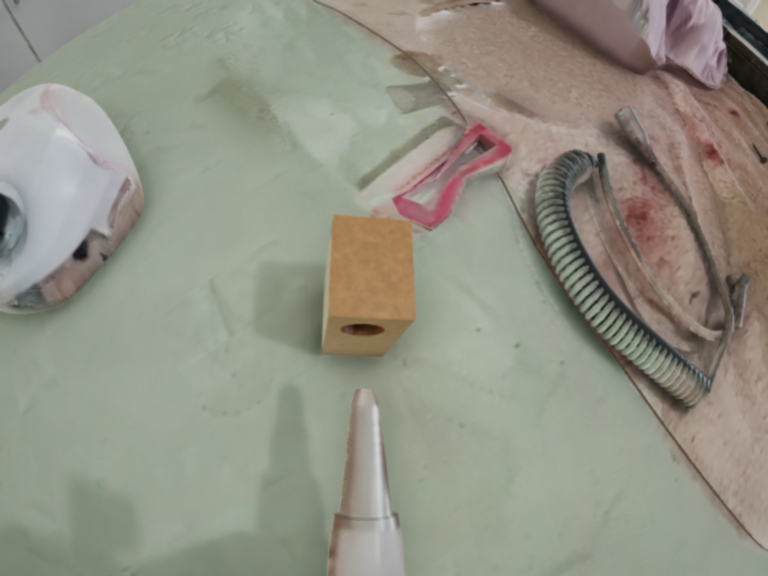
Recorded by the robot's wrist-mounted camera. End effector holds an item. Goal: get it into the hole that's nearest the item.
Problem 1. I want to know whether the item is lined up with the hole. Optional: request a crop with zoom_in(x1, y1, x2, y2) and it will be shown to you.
zoom_in(240, 210, 540, 510)
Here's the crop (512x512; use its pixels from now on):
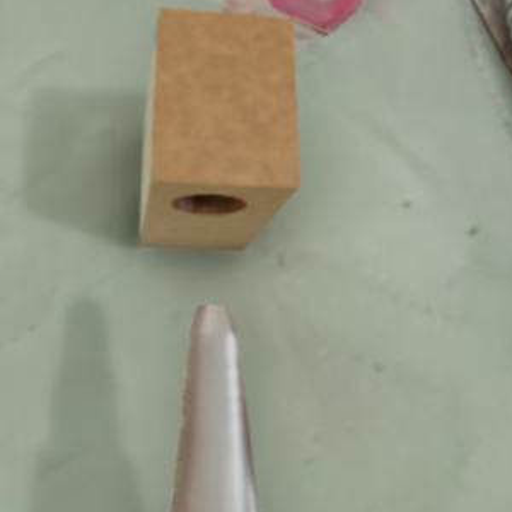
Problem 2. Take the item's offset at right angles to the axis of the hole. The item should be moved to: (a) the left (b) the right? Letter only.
a
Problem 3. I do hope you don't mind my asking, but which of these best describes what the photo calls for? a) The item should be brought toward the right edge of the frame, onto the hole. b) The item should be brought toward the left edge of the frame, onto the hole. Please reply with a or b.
b
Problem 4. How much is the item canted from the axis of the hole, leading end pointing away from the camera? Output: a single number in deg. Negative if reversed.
-1
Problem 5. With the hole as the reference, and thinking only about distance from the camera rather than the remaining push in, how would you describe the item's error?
Closer to the camera than the target
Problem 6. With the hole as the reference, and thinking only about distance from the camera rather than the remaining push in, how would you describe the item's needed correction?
Further from the camera
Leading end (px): [212, 306]
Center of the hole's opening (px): [208, 205]
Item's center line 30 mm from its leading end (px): [212, 487]
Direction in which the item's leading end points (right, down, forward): [-0.01, -0.93, 0.37]
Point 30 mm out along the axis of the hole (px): [208, 378]
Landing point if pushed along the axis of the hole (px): [213, 200]
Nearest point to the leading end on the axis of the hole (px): [208, 308]
